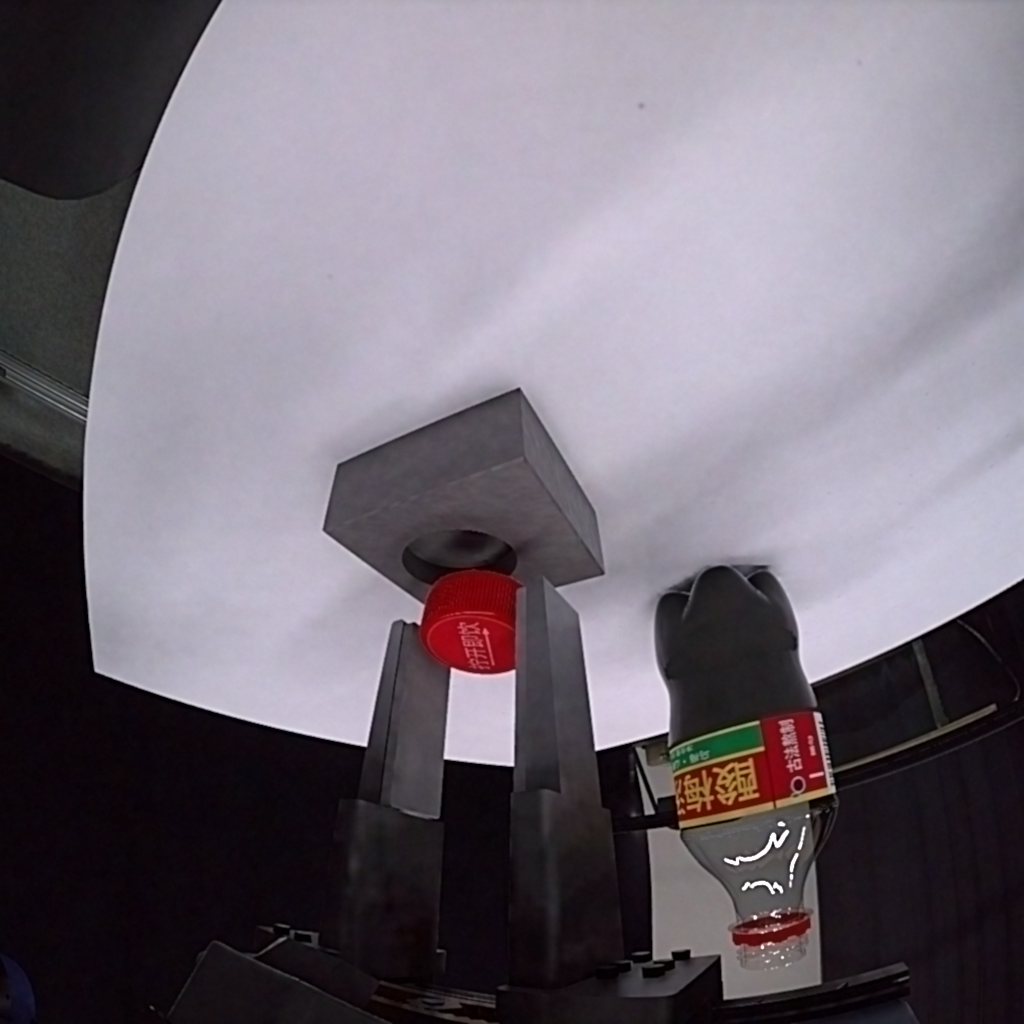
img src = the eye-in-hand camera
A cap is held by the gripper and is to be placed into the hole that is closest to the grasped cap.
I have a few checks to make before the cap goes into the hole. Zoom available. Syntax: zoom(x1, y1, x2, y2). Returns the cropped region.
zoom(330, 400, 640, 710)
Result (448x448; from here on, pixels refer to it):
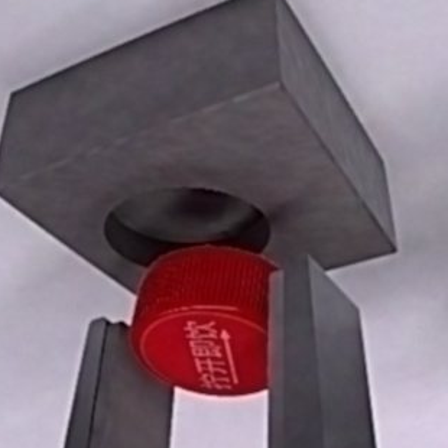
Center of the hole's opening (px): (187, 234)
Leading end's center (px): (221, 300)
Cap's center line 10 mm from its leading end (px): (214, 344)
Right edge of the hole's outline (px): (270, 235)
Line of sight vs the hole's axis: 59.0°
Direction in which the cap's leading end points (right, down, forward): [0.08, -0.64, 0.76]
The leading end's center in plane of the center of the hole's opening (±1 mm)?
No
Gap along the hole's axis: 13.0 mm
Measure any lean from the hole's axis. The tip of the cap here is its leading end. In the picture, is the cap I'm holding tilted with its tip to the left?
No
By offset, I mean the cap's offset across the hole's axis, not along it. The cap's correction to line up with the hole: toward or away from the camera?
Toward
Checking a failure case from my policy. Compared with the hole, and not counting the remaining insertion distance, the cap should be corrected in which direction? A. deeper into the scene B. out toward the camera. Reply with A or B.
B
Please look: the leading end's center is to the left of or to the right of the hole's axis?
Right
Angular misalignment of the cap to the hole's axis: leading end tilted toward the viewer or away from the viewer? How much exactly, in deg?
12.9° away
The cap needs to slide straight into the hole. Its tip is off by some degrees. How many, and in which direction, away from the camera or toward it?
12.9 degrees, away from the camera.
